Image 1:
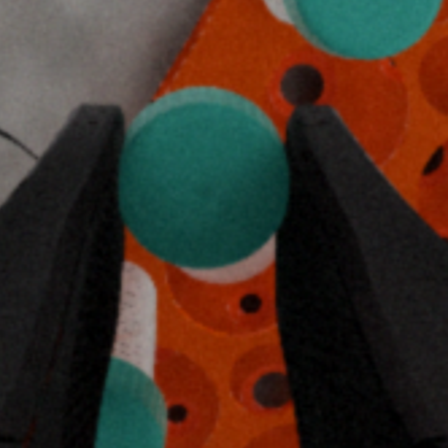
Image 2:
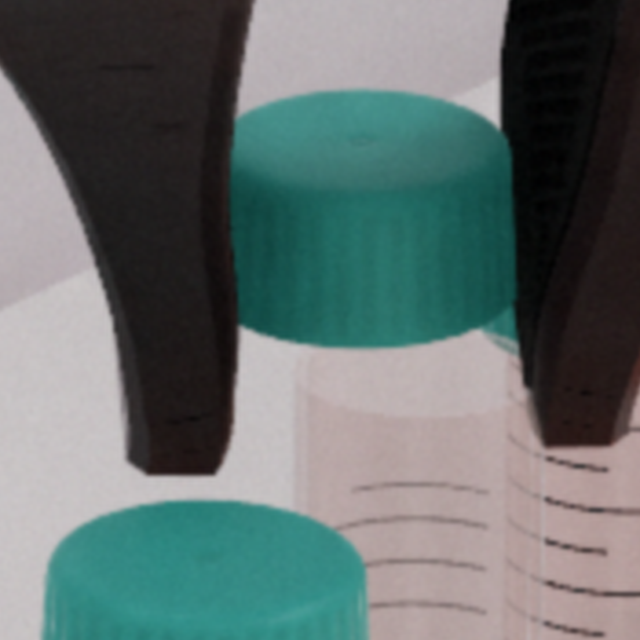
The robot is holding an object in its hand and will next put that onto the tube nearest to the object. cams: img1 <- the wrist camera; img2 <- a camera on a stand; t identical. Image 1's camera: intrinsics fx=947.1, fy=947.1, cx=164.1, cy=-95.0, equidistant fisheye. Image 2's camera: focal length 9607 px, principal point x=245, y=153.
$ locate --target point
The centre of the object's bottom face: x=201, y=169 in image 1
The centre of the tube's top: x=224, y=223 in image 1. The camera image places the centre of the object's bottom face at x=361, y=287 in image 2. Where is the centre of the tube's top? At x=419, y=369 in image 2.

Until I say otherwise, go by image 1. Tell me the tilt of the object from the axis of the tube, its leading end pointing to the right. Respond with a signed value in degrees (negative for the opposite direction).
0.9
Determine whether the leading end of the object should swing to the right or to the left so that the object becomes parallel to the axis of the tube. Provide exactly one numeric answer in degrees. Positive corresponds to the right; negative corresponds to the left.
-0.9
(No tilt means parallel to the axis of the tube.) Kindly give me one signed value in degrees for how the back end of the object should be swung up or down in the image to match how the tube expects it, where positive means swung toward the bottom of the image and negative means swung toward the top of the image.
-2.1°
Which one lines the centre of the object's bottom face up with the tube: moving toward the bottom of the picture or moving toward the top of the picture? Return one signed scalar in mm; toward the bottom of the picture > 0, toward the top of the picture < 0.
7.8
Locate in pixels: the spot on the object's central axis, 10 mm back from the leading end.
x=203, y=188
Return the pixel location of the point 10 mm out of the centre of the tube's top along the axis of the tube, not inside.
x=228, y=243
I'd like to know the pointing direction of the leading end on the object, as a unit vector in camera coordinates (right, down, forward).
[0.02, 0.05, 1.00]
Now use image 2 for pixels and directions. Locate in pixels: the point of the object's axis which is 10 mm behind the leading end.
x=361, y=149
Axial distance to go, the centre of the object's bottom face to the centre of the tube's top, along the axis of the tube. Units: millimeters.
3.0 mm
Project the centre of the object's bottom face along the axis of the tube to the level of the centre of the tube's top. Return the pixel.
x=360, y=328
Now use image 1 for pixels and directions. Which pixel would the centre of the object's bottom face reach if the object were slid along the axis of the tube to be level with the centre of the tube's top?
x=201, y=164
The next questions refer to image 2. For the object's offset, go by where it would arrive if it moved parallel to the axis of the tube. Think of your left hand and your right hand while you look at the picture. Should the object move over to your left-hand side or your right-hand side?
It should move over to the right-hand side.
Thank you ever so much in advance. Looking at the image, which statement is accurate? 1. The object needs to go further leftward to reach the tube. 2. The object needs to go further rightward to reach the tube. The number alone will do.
2
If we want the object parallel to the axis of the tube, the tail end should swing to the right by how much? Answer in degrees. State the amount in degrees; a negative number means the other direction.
0.6
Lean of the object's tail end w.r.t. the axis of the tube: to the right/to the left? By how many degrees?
Left, 0.6°
